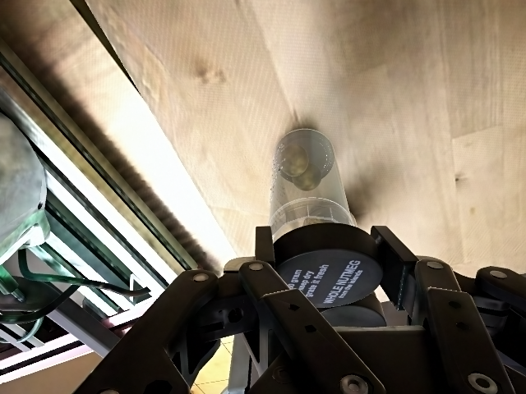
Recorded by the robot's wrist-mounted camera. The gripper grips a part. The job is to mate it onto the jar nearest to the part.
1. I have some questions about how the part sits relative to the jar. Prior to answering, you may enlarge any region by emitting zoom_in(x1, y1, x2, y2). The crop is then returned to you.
zoom_in(250, 170, 420, 340)
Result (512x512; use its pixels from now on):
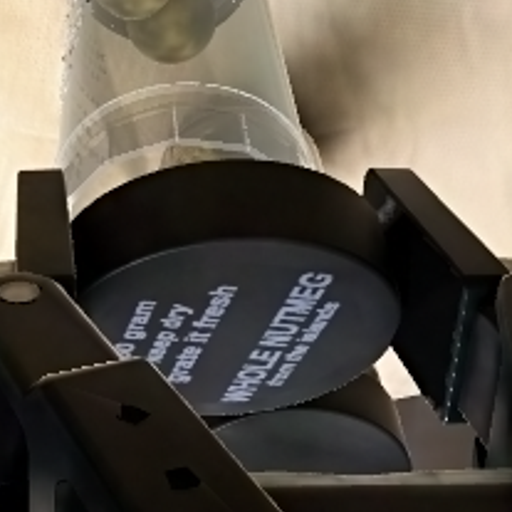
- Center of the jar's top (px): (188, 242)
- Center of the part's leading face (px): (216, 261)
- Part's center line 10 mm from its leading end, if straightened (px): (223, 309)
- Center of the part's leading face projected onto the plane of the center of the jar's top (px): (210, 210)
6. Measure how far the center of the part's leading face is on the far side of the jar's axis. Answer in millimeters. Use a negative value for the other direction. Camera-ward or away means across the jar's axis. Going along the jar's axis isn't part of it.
-7
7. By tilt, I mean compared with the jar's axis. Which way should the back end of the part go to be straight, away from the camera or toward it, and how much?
Toward the camera, 12 degrees.
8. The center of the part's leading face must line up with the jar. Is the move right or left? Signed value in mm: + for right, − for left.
-4
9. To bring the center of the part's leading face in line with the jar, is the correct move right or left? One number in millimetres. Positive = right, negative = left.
-4
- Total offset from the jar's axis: 8 mm
